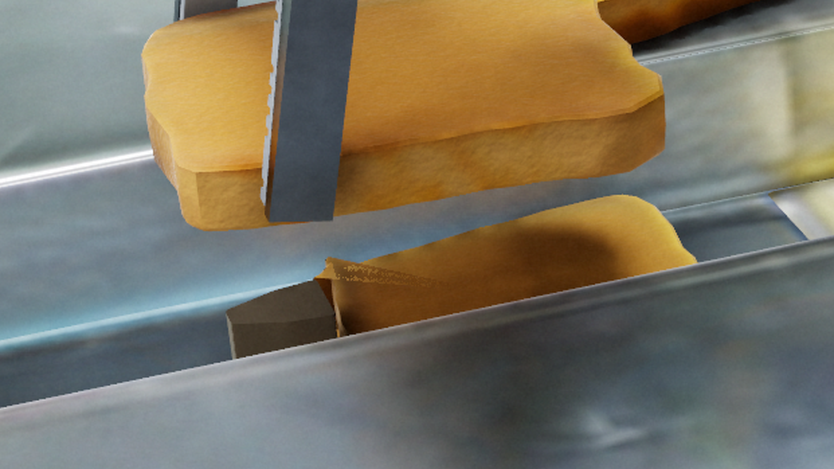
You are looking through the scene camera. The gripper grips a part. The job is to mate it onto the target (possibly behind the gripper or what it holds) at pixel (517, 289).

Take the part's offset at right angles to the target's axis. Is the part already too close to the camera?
Yes

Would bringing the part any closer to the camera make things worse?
Yes

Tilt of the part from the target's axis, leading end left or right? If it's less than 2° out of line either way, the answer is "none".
none

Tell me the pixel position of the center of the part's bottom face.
(390, 120)

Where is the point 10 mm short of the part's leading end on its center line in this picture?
(386, 73)

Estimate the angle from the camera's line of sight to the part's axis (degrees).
65

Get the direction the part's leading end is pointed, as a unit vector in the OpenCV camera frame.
[0.06, 0.88, 0.47]

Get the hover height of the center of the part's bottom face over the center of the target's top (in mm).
41.3

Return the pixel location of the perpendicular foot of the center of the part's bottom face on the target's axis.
(503, 105)

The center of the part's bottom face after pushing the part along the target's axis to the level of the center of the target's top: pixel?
(409, 304)
